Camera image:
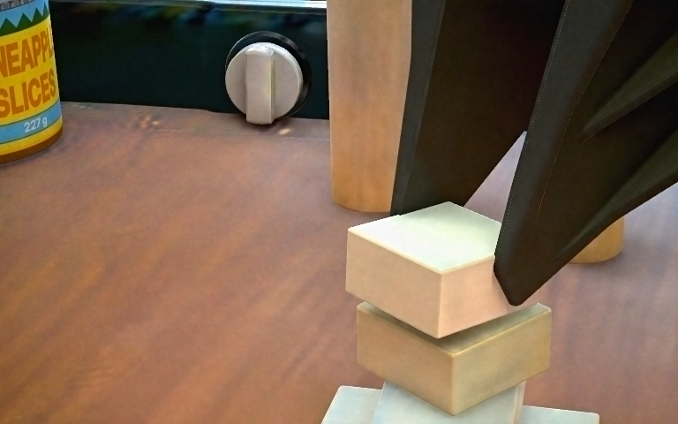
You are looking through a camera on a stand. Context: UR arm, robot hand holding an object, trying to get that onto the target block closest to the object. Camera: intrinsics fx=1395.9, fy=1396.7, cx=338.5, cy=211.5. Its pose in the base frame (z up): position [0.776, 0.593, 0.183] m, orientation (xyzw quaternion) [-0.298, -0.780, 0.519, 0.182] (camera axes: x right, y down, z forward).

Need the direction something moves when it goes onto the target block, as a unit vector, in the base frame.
[0.00, 0.00, -1.00]
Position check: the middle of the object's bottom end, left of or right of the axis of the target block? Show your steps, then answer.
Bottom at (441, 297), target block at (453, 306)
Gap along the axis ≈ 3.5 mm
Pushed straight on, it lands at (441, 312)
Its miss has a component of 12.9 px left
Scale that way ≈ 4.68 px/mm
Offset = 12.9 / 4.68 = 2.8 mm
=> Left
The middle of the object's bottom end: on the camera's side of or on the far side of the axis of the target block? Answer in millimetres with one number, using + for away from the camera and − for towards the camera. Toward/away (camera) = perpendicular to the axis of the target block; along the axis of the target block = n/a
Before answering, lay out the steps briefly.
Bottom at (441, 297), target block at (453, 306)
Gap along the axis ≈ 3.5 mm
Pushed straight on, it lands at (441, 312)
Its miss has a component of 6.2 px towards the camera
Scale that way ≈ 2.15 px/mm
Offset = 6.2 / 2.15 = 2.9 mm
=> -2.9
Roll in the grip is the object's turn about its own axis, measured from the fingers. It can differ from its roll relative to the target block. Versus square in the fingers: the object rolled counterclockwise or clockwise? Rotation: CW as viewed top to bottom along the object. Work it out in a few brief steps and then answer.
Across its bottom, its midline runs from (388, 315) to (490, 281)
Square in the fingers, that would run from (390, 315) to (488, 281)
So it's rolled about 2° clockwise
=> Clockwise
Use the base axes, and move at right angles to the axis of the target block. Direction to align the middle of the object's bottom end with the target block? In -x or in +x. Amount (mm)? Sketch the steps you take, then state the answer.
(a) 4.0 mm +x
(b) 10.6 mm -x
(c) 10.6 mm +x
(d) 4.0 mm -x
Move right ≈ 2.8 mm, along [-0.71, 0.71, 0.00]
Move away from the camera ≈ 2.9 mm, along [-0.71, -0.71, 0.00]
x: 2.8 × -0.71 + 2.9 × -0.71 = -4.0 mm
=> d
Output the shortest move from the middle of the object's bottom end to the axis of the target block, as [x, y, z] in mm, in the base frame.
[-4.0, -0.1, 0.0]
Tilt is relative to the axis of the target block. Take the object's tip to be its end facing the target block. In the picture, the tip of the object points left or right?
left
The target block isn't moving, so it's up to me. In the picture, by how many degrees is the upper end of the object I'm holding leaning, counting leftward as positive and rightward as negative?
-3°
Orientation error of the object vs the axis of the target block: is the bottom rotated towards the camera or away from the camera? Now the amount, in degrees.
Towards, 3°
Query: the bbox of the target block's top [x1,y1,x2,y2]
[353, 263, 555, 355]
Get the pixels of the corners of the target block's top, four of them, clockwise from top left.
(353, 305), (452, 263), (555, 307), (455, 355)
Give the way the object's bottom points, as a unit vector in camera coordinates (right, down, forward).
[-0.03, 0.94, 0.35]
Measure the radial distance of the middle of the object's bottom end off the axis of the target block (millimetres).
4.0 mm
